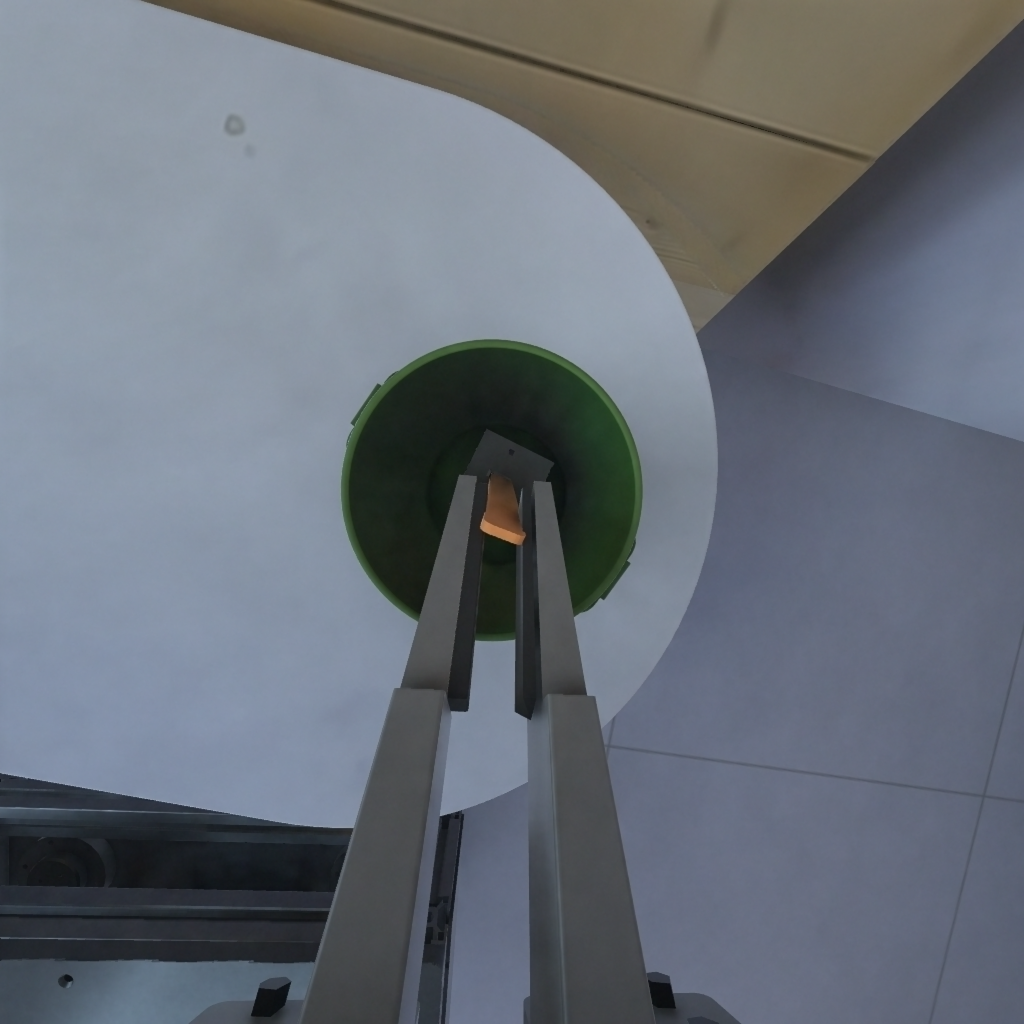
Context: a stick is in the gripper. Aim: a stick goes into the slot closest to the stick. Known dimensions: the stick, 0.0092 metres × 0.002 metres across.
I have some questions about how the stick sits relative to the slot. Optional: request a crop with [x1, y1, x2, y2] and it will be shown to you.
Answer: [440, 440, 540, 540]
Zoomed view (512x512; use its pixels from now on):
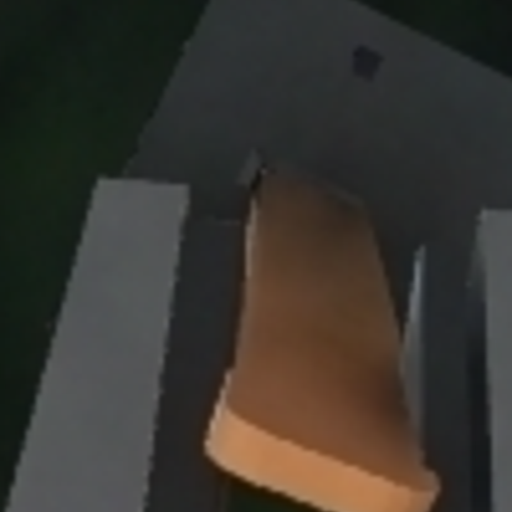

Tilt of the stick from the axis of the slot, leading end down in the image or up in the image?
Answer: Up

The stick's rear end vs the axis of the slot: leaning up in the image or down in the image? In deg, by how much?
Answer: Down, 12°

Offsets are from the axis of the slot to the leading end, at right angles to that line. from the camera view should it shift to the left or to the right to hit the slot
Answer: to the left

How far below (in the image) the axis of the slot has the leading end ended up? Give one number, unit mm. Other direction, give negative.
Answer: 0.8

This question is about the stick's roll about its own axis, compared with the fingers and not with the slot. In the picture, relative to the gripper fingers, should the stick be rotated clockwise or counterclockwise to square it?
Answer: It should be rotated counterclockwise.

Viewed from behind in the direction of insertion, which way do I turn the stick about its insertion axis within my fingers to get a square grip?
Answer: Anticlockwise
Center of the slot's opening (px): (301, 191)
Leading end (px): (311, 200)
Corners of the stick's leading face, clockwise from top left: (265, 168), (366, 209), (357, 231), (256, 190)
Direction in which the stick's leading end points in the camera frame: [-0.04, -0.25, 0.97]
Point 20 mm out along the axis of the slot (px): (301, 174)

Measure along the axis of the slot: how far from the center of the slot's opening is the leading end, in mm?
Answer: Unclear from nearly end-on: probably 0 to 15 mm. A side view would settle it.
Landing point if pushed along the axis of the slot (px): (311, 201)
